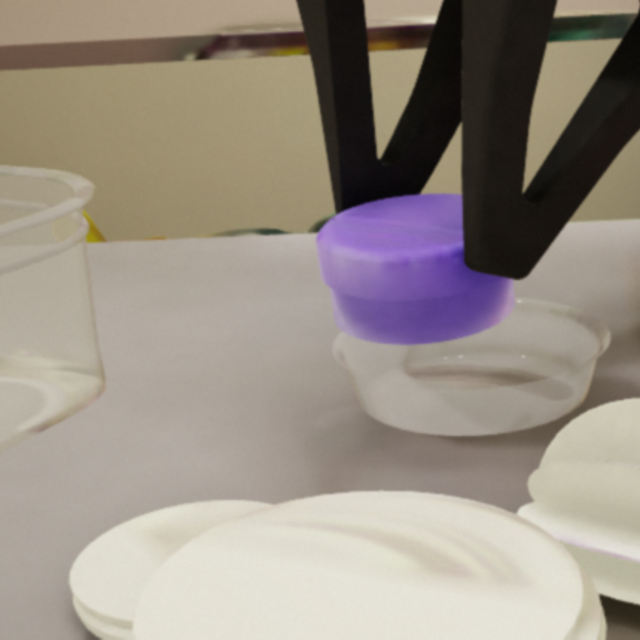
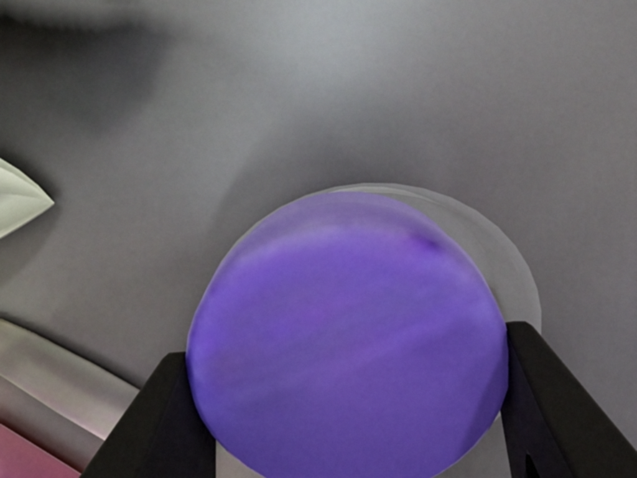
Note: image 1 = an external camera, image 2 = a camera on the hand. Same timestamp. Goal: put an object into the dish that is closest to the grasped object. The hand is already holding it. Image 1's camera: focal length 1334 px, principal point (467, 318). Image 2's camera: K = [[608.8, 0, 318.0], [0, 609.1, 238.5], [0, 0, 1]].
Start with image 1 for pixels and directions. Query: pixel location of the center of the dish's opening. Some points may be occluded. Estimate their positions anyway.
(471, 339)
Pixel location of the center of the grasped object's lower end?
(424, 308)
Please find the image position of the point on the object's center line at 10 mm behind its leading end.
(419, 262)
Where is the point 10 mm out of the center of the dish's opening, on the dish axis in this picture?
(469, 295)
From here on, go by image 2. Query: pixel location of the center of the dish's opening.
(370, 341)
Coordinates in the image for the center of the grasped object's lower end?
(346, 308)
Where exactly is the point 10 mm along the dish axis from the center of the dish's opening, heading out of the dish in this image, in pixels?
(374, 377)
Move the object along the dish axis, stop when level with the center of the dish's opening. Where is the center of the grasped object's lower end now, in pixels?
(344, 273)
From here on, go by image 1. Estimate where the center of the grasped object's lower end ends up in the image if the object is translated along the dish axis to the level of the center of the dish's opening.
(427, 359)
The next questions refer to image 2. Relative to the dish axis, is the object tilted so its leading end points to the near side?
No
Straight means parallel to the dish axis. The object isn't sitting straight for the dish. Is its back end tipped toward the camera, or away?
Toward
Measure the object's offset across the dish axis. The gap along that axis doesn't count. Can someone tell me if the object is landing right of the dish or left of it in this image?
It's landing left of it.
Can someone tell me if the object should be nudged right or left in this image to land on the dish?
It should be nudged right.
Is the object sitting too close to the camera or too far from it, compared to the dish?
Too close
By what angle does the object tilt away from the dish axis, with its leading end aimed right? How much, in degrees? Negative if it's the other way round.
2
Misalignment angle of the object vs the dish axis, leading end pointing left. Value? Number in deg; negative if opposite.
-2
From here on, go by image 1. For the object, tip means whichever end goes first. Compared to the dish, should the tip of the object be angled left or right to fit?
Left.
